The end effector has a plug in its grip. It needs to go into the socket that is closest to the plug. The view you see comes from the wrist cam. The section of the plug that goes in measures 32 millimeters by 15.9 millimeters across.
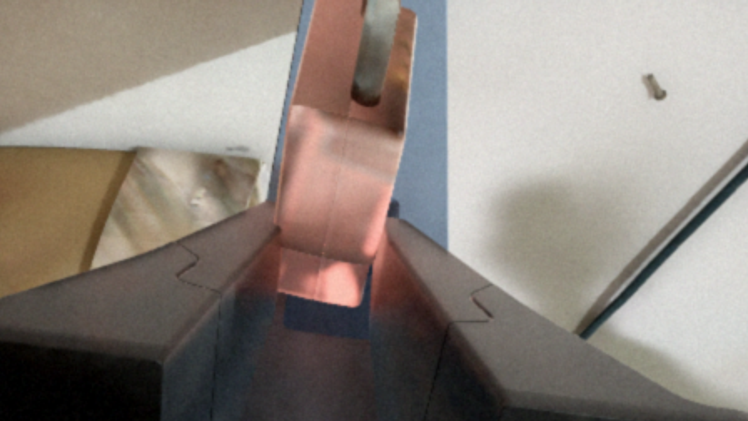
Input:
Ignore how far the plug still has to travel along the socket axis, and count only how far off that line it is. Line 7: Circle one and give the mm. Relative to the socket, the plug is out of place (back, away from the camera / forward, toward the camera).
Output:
Forward, toward the camera, 5.2 mm

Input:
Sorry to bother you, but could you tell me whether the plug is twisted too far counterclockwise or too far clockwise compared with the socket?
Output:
Clockwise

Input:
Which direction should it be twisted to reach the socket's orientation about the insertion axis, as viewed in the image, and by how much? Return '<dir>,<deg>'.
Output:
counterclockwise,2

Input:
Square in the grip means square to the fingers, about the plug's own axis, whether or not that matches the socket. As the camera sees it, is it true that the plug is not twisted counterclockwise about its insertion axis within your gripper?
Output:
Yes

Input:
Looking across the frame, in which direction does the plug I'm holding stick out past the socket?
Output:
To the left.

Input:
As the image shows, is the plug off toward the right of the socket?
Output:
No
